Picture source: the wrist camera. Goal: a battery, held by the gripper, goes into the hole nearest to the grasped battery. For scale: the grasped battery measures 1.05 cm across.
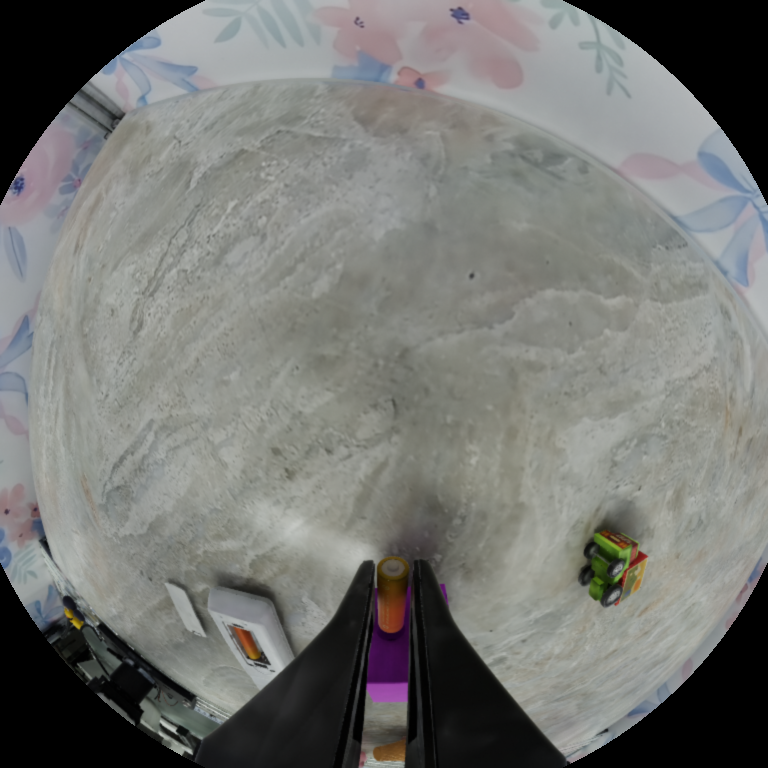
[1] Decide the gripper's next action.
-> Swing the battery's back end 4° left, pivoting on its leading end. Move the battery 2.1 mm away from the camera. Then guide it straight in.
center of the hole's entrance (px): [390, 628]
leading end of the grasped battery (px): [391, 623]
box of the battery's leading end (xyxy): [378, 613, 403, 633]
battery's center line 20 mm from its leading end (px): [391, 601]
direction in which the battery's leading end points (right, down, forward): [0.00, 0.96, 0.29]
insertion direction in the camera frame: [0.07, 0.96, 0.27]
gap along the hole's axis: 9.8 mm
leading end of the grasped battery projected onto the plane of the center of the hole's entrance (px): [392, 632]
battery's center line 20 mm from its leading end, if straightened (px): [388, 601]
